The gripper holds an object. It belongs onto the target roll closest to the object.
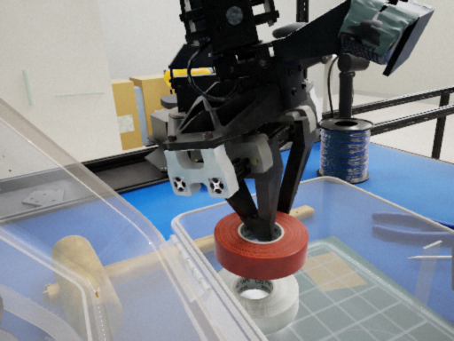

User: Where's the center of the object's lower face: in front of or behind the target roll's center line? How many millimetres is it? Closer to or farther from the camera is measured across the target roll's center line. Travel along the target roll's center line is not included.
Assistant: In front, 2 mm
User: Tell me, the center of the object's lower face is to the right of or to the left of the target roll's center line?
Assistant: Right
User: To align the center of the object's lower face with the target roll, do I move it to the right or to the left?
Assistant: Left
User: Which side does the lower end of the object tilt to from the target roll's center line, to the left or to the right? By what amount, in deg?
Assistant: Left, 3°
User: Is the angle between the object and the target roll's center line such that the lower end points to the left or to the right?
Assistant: Left
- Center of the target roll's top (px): (254, 285)
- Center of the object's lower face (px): (260, 250)
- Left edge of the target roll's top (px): (210, 286)
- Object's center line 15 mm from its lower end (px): (260, 234)
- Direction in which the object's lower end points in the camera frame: [0.01, 0.93, 0.37]
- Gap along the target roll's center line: 35 mm
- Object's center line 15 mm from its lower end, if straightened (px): (259, 233)
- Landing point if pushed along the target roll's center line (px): (261, 287)
